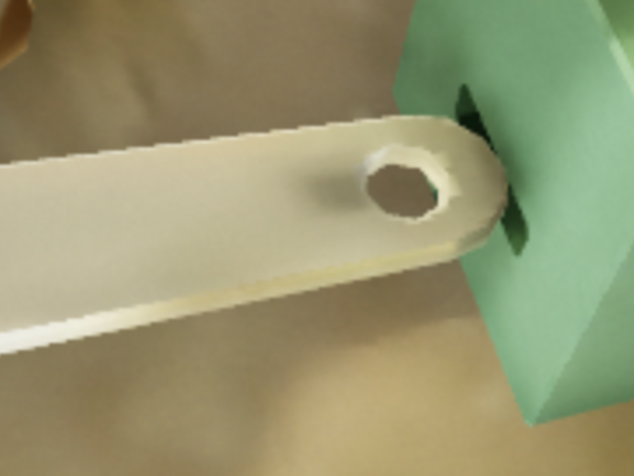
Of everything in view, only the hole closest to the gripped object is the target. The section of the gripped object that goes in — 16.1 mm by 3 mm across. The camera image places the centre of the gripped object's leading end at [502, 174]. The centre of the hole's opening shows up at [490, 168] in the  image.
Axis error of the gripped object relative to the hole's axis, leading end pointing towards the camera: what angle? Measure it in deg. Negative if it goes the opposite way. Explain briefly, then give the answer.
If it were straight, the gripped object would be seen about 68° from end-on
It's seen about 69° from end-on
Its rear end leans 69 - 68 = 1° farther from the camera, so its leading end points closer to the camera
Final answer: 1
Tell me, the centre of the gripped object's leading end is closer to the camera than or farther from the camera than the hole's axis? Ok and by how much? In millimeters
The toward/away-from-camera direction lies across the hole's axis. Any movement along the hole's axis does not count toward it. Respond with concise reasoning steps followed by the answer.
Leading end at [502, 174], hole at [490, 168]
Gap along the axis ≈ 1.1 mm
Pushed straight in, it lands at [513, 172]
Its miss has a component of 21.9 px closer to the camera
Scale that way ≈ 3.92 px/mm
Offset = 21.9 / 3.92 = 5.6 mm
Final answer: Closer, 5.6 mm
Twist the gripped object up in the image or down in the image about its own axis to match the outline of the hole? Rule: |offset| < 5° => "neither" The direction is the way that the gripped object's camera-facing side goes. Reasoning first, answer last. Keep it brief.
Across its leading end, its midline runs from [488, 137] to [517, 211]
Matched to the hole, that would run from [488, 138] to [517, 211]
So it's rolled about 1° down in the image
Final answer: neither
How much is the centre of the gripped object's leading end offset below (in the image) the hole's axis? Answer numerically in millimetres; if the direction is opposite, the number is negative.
0.7
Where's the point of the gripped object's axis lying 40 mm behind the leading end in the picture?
[69, 245]
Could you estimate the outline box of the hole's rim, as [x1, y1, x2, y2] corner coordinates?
[453, 78, 530, 262]
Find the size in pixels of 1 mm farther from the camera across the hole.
3.8
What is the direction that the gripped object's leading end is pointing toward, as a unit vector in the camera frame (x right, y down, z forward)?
[0.94, -0.16, 0.31]
